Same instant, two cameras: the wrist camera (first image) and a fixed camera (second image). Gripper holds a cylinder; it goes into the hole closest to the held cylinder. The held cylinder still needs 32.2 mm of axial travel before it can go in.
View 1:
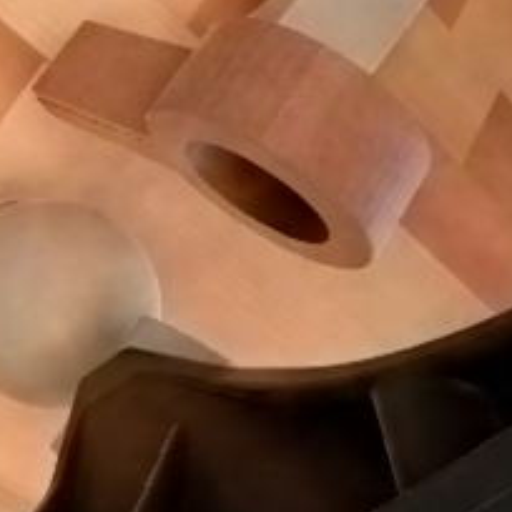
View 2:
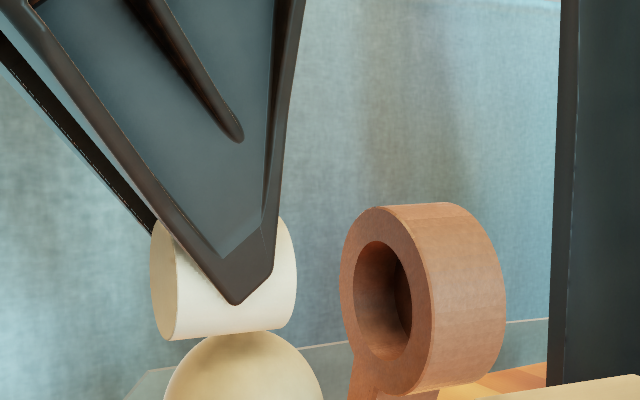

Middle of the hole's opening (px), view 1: [255, 194]
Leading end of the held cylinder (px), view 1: [209, 361]
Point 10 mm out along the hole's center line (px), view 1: [227, 236]
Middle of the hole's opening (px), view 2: [380, 300]
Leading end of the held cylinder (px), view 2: [275, 270]
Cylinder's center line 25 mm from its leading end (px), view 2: [175, 277]
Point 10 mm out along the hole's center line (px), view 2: [347, 304]
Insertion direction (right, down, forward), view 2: [0.91, -0.05, 0.42]
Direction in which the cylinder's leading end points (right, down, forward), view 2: [0.91, -0.03, 0.41]
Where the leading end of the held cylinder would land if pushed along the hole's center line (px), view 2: [387, 259]
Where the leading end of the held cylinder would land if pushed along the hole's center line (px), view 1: [306, 213]
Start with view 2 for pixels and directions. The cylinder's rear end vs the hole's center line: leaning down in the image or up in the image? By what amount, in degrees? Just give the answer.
Up, 1.1°
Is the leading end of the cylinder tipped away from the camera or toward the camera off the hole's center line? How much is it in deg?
Toward, 0.2°
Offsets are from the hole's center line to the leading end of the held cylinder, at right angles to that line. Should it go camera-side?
No.
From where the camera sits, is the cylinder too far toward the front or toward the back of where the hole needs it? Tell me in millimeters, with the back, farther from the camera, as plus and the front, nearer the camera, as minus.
-6.6 mm
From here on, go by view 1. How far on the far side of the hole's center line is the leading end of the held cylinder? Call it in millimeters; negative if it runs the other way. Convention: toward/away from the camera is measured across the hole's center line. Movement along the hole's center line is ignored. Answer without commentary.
-7.8
